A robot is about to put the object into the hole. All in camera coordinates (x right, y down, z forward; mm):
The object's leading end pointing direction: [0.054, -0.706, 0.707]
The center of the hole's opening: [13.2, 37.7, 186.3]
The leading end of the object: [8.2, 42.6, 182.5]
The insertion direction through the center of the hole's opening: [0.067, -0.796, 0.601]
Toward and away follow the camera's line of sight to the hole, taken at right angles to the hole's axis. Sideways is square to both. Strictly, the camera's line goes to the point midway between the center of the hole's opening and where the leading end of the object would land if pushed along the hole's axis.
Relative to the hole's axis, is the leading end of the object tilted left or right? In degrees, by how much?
1° left
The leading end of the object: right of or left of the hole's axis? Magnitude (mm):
5 mm left
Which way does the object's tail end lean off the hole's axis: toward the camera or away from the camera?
Toward
